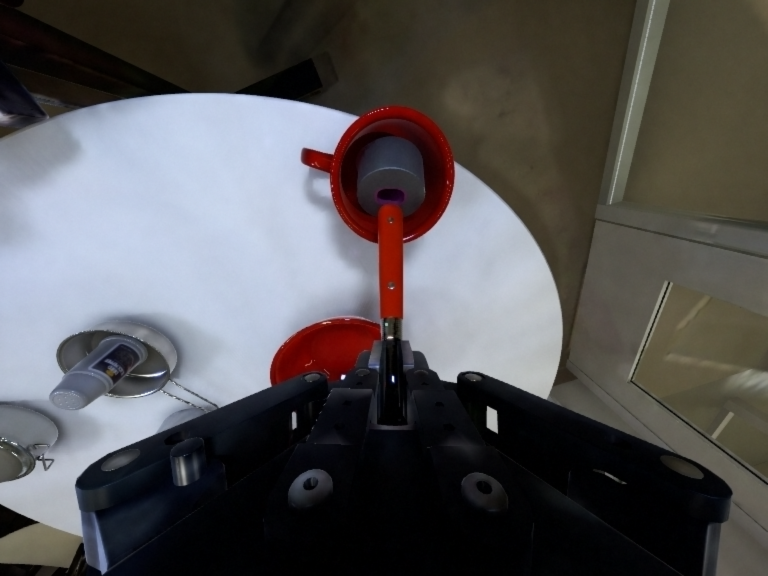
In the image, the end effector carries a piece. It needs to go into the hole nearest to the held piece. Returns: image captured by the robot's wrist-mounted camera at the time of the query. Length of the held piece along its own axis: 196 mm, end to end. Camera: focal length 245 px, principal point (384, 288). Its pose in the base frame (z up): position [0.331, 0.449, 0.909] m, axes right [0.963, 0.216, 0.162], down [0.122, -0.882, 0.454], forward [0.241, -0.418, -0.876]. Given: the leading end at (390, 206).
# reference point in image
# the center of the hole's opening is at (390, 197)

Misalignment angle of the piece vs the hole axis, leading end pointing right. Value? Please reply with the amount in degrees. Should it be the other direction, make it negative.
-0.7

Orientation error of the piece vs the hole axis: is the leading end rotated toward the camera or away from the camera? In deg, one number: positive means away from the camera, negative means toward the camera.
0.2

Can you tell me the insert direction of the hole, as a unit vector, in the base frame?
[0.00, 0.63, -0.77]

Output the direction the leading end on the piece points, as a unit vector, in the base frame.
[-0.01, 0.63, -0.78]

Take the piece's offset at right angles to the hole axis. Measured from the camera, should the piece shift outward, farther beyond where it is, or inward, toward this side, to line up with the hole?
Outward

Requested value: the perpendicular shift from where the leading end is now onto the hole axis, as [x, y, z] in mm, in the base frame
[1.2, -2.1, -1.7]

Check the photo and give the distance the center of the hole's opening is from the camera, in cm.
20.2 cm

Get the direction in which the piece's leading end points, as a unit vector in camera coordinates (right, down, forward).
[0.00, -0.91, 0.42]

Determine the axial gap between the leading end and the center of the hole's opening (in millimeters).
12 mm

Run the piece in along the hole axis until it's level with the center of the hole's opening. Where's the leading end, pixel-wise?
(390, 194)

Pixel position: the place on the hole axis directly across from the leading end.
(390, 209)
